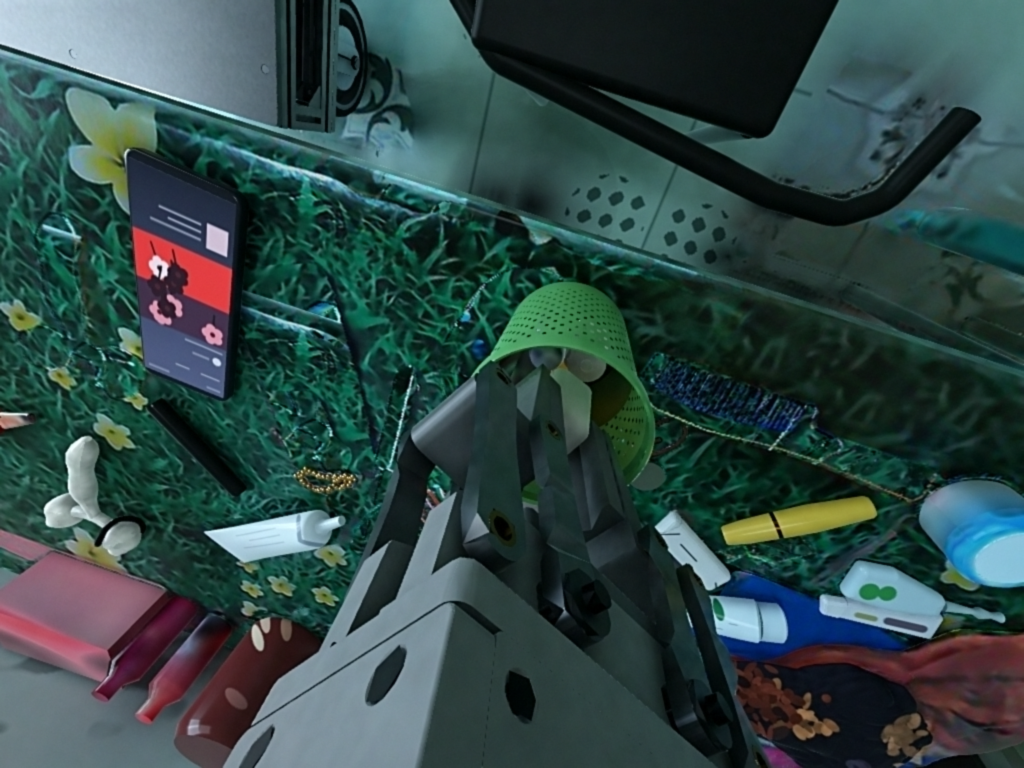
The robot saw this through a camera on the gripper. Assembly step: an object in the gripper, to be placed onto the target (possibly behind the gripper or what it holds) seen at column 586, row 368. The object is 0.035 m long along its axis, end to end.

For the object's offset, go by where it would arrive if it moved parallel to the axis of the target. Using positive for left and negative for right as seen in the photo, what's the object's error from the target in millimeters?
+10 mm
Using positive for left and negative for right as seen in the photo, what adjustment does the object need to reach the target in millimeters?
-10 mm
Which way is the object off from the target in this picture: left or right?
left
